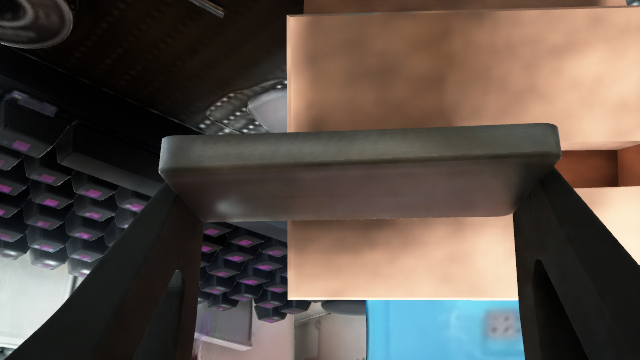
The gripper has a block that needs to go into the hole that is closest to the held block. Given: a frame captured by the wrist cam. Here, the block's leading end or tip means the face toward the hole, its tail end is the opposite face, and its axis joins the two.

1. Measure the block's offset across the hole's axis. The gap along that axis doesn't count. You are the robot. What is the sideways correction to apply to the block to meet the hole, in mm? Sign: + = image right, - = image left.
+30.0 mm

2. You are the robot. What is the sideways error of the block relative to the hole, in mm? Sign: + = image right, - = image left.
-30.0 mm

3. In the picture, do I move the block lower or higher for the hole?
Move it higher in the picture.

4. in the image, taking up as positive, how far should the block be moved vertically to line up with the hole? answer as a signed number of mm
+8.6 mm

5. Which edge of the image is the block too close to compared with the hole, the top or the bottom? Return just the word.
bottom

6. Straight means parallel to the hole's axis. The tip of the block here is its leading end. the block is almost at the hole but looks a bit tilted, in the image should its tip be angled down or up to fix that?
its tip should be angled up.
